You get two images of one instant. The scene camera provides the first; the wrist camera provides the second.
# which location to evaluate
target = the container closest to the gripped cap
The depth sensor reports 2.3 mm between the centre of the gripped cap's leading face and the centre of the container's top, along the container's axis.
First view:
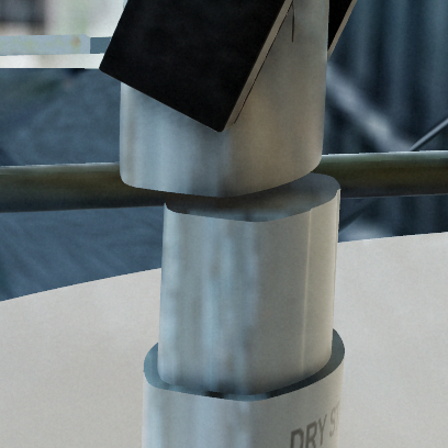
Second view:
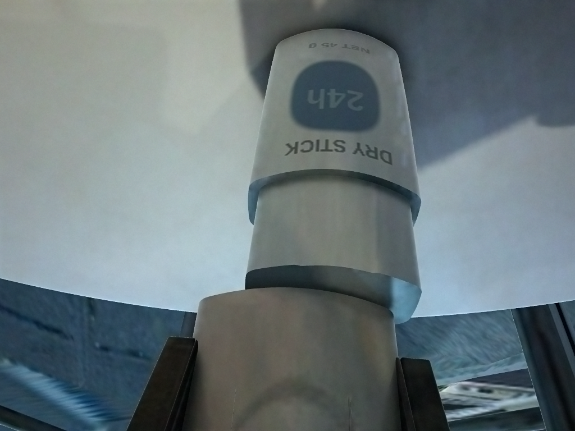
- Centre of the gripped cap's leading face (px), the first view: (222, 161)
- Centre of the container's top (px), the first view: (254, 190)
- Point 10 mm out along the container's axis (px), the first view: (257, 127)
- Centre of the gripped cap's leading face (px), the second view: (294, 322)
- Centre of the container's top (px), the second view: (330, 299)
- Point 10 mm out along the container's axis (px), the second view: (329, 339)
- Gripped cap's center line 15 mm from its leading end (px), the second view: (291, 384)
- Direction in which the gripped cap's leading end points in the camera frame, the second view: [0.06, -0.74, 0.67]
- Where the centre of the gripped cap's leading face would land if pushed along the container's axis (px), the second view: (295, 314)
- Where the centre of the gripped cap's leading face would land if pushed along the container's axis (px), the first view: (221, 175)
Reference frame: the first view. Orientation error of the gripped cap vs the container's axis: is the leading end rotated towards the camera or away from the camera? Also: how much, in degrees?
1° away
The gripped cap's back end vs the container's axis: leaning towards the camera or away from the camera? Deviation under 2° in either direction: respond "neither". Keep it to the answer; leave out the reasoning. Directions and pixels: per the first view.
neither
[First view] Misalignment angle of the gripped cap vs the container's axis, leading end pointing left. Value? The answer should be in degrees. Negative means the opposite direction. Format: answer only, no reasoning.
0
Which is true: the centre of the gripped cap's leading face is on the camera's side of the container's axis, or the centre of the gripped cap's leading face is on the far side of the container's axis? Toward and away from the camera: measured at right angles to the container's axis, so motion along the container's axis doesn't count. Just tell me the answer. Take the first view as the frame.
Far side
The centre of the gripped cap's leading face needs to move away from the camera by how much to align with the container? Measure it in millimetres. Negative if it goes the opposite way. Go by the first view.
-9.6
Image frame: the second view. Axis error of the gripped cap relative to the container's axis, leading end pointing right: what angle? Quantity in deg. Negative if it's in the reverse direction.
-1
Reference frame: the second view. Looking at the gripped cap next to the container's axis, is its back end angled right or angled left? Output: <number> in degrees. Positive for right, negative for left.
1
